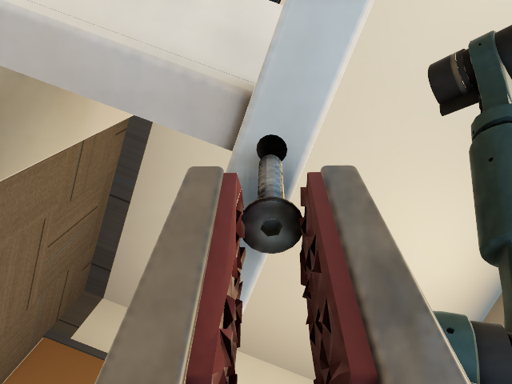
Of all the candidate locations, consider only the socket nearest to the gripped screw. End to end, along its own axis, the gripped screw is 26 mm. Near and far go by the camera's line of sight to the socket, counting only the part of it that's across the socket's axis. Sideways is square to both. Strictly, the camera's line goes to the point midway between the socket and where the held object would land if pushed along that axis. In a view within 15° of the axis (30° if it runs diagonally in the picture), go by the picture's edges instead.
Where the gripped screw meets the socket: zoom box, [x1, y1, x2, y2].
[200, 100, 340, 240]
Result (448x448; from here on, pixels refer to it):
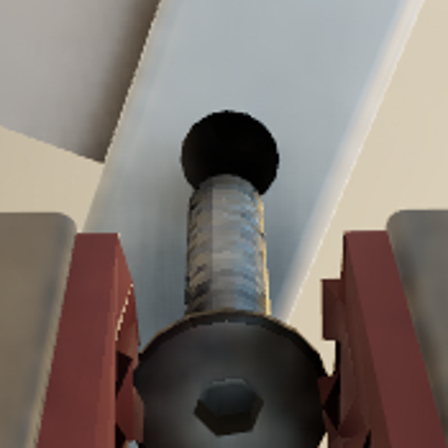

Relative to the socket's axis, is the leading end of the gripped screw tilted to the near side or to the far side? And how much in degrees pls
near side, 1.3 degrees

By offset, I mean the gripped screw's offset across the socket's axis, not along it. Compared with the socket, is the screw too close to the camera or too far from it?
Too far

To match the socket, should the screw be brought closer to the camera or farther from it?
Closer

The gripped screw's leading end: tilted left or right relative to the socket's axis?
left

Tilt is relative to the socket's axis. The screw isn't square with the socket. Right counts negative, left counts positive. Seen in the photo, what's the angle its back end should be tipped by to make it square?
8.5°
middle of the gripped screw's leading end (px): (225, 205)
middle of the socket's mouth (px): (229, 159)
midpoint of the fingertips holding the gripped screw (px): (229, 379)
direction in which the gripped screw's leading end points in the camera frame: [0.02, -0.44, 0.90]

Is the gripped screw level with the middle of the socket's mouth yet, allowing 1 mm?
yes
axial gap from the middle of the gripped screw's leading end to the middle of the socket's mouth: 0.6 mm
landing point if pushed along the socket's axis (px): (226, 202)
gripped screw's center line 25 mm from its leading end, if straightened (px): (163, 364)
